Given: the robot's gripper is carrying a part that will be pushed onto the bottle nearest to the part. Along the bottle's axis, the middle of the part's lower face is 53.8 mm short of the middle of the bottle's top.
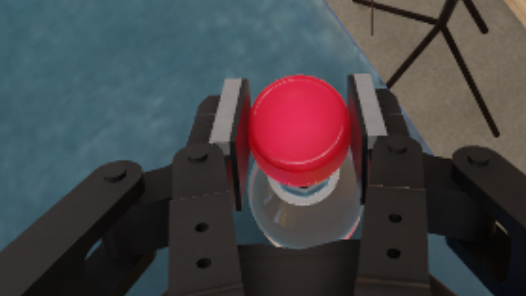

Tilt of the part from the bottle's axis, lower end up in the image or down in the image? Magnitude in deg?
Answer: Down, 1.6 deg

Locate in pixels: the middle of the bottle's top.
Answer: (301, 159)

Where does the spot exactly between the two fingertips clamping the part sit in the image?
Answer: (299, 112)

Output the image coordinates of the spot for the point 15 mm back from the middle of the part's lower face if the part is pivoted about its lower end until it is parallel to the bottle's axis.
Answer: (298, 123)

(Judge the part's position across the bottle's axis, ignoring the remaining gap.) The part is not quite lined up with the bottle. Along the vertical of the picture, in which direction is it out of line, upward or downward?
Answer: Downward

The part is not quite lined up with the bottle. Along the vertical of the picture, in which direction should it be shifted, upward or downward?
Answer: Upward

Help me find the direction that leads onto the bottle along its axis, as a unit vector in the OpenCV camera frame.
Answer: [0.00, 0.40, 0.92]

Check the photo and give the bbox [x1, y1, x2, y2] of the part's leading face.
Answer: [250, 89, 350, 186]
